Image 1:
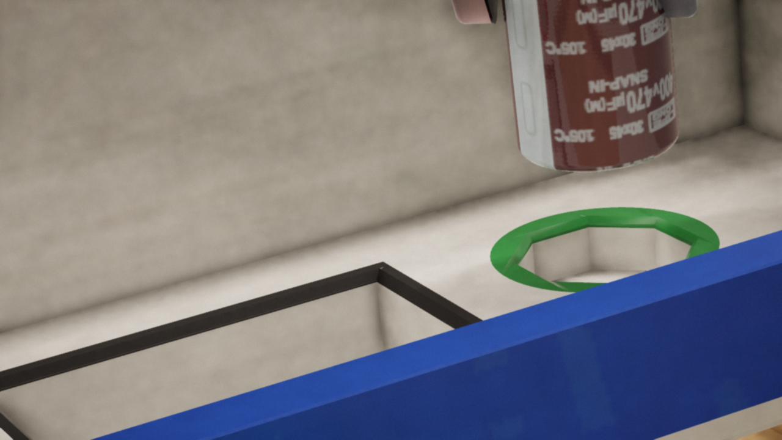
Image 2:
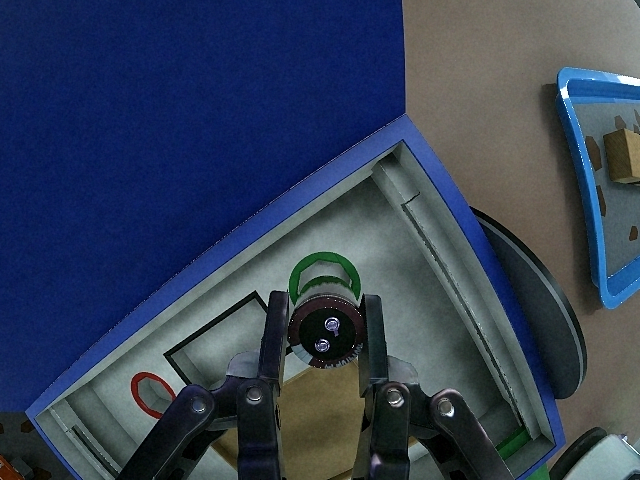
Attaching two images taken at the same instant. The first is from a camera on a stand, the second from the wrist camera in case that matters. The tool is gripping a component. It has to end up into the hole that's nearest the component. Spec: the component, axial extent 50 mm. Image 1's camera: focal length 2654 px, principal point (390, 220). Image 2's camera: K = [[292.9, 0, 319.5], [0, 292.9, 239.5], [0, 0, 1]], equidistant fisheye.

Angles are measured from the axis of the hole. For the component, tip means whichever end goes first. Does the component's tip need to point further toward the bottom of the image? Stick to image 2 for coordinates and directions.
Yes
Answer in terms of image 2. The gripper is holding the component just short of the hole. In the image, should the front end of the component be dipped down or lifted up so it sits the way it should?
down
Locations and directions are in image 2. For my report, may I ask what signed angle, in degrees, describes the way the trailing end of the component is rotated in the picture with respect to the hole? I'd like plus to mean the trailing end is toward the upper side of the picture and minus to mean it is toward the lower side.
-2°
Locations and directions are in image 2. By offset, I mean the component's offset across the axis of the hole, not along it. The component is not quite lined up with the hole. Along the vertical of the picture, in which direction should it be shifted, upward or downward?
Upward
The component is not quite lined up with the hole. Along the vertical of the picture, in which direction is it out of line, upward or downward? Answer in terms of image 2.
Downward
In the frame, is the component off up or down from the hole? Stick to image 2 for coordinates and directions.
down
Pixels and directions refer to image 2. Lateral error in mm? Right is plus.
0.6 mm
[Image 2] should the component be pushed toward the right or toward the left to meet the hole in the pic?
toward the left
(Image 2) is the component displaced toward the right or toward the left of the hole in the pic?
toward the right
